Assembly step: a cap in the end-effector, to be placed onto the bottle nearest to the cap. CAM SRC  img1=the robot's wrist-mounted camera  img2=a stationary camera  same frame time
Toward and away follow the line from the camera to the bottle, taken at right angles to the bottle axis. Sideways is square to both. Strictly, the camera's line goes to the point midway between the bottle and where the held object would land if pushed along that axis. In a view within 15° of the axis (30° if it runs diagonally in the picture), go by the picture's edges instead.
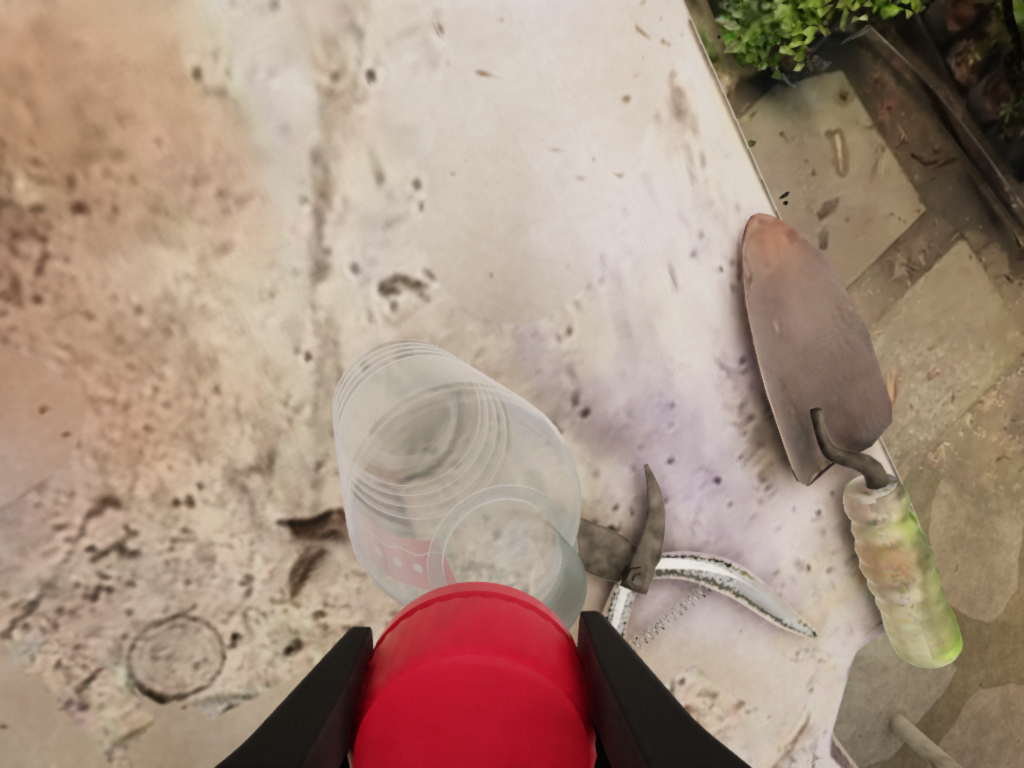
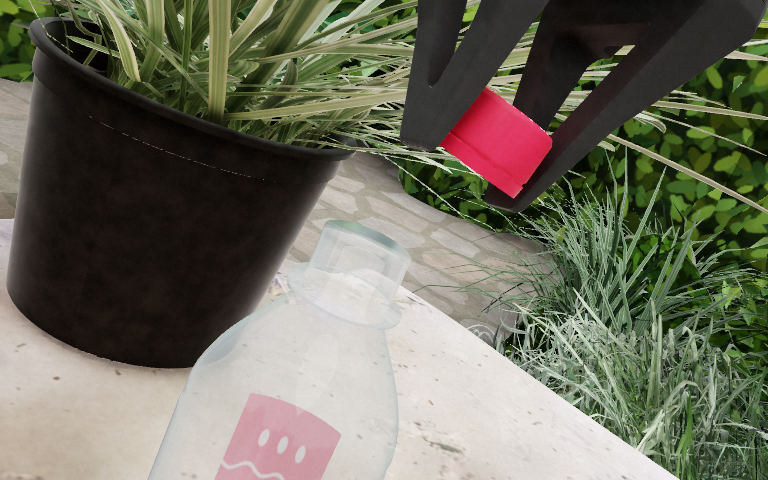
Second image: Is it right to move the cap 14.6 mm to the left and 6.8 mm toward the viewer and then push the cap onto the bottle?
Not yet. Tilt the cap's rear end 11.9 degrees to the left and 7.6 degrees toward the viewer, pivoting on its leading end. Then make that move, and slide it straight on.
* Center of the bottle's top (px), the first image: (526, 593)
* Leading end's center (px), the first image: (476, 681)
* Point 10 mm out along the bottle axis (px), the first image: (541, 617)
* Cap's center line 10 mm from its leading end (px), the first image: (474, 724)
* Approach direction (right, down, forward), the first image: [-0.26, -0.15, 0.95]
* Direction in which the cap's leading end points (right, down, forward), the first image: [-0.02, -0.17, 0.98]
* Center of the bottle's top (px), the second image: (368, 241)
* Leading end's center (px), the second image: (465, 162)
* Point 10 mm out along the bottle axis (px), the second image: (382, 208)
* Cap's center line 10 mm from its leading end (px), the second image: (488, 131)
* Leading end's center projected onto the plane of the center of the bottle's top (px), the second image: (420, 257)
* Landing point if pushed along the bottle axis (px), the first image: (442, 597)
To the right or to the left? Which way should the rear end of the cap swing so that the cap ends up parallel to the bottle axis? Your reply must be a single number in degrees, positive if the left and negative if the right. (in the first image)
-13.0
